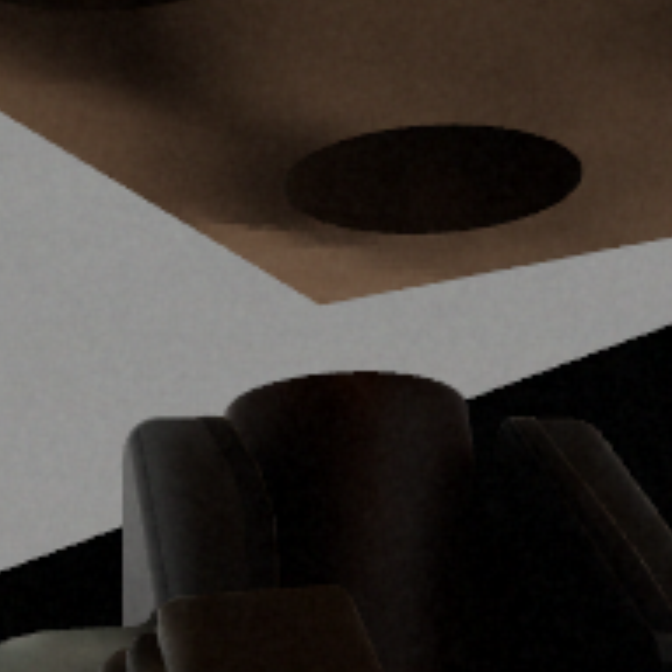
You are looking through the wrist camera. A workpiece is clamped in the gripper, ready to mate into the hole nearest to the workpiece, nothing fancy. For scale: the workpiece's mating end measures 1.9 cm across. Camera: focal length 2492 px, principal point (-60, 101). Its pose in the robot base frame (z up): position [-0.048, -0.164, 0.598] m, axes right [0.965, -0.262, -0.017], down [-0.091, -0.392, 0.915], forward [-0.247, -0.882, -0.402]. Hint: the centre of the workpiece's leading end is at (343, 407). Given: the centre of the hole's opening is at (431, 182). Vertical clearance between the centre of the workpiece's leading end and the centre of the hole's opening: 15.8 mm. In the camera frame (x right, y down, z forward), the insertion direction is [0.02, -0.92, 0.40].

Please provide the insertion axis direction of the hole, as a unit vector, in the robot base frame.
[0.00, 0.00, -1.00]

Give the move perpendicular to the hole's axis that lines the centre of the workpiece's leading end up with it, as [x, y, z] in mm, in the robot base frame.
[7.1, 1.5, 0.0]

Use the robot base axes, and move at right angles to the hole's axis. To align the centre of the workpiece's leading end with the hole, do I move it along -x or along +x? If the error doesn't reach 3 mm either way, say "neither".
+x

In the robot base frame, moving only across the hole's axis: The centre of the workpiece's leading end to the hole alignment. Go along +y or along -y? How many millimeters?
1.5 mm +y

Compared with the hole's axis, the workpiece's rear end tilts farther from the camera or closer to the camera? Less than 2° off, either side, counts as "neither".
neither

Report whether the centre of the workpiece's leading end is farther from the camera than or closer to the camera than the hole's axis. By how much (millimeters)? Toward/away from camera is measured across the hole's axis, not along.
2.1 mm farther

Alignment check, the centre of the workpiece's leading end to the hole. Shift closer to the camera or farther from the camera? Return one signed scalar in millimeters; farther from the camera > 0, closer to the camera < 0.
-2.1
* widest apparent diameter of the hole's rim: 300 px
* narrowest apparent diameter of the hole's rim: 109 px
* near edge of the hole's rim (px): (430, 124)
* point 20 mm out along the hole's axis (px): (449, 454)
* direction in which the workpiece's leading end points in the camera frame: [-0.01, -0.91, 0.41]
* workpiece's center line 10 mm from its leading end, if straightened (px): (351, 547)
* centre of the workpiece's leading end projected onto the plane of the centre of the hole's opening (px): (333, 197)
